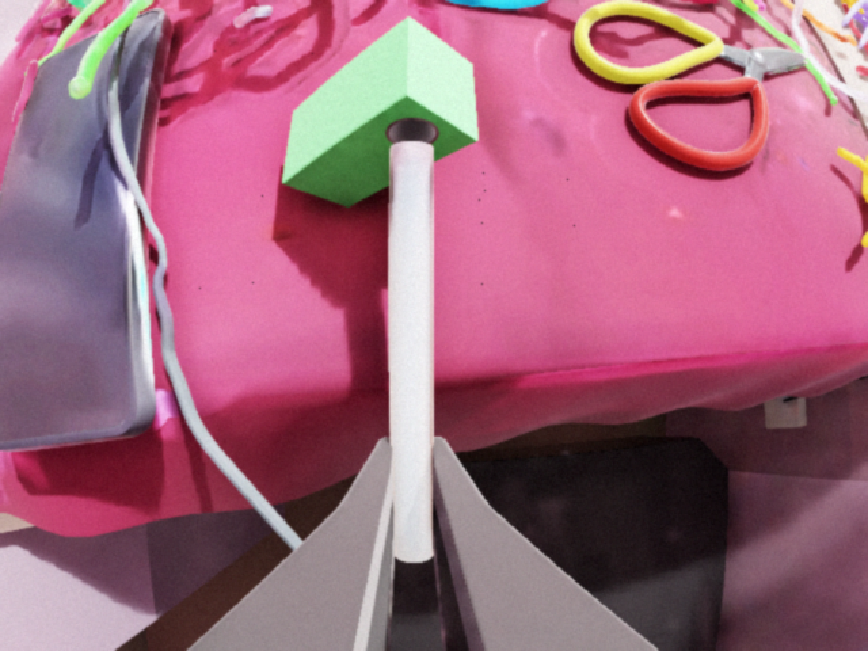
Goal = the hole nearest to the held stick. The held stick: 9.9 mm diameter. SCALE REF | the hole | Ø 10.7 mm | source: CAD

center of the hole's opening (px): [412, 133]
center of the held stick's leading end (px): [411, 148]
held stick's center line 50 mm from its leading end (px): [411, 367]
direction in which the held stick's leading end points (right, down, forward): [0.00, -1.00, -0.04]
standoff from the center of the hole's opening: 0.0031 m
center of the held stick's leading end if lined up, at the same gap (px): [412, 144]
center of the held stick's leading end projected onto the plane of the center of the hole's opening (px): [411, 138]

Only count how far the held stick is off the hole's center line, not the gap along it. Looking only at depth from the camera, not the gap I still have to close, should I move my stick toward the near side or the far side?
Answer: Toward the near side.

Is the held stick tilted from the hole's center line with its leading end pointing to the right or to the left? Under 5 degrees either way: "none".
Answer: none

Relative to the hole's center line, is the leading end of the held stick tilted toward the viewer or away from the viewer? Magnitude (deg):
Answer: toward, 14 degrees

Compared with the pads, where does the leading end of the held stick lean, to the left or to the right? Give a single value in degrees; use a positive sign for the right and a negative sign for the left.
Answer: 0
